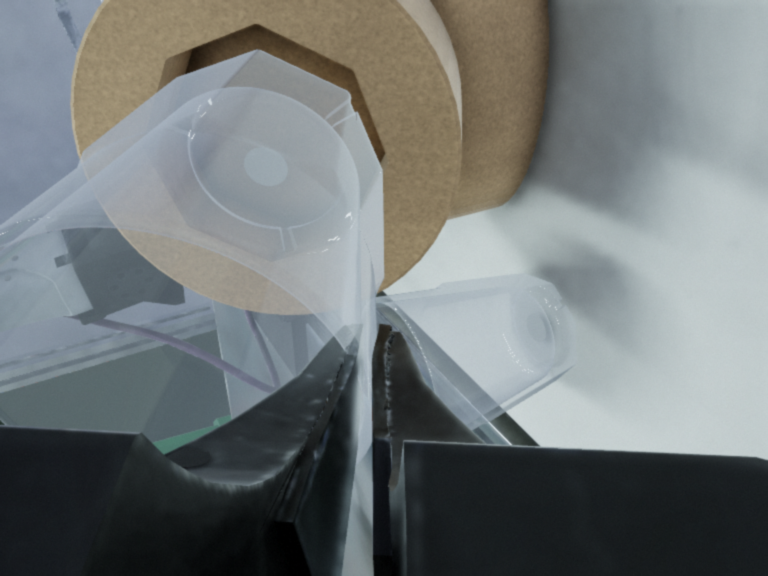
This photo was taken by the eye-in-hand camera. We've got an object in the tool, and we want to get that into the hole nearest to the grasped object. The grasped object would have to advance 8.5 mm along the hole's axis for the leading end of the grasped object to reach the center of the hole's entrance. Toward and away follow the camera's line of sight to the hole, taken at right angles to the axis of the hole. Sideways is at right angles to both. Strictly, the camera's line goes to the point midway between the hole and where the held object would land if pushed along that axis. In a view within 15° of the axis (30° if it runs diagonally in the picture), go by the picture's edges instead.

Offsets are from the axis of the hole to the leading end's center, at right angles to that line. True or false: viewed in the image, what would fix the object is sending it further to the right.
False
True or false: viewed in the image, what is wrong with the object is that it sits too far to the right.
True
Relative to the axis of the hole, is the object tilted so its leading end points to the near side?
yes
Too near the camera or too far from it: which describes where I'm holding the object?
Too near the camera.
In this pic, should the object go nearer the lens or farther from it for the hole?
Farther
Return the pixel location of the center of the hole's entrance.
(264, 154)
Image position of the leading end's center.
(268, 160)
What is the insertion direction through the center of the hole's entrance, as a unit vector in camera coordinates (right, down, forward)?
[0.09, -0.54, 0.84]
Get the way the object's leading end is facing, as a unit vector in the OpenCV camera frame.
[0.11, -0.65, 0.75]
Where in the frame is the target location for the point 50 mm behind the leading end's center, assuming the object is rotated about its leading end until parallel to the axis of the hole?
(219, 243)
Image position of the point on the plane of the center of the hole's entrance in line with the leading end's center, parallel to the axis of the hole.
(275, 149)
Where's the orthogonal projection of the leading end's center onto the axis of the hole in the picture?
(257, 165)
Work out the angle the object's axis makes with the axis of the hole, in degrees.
9 degrees
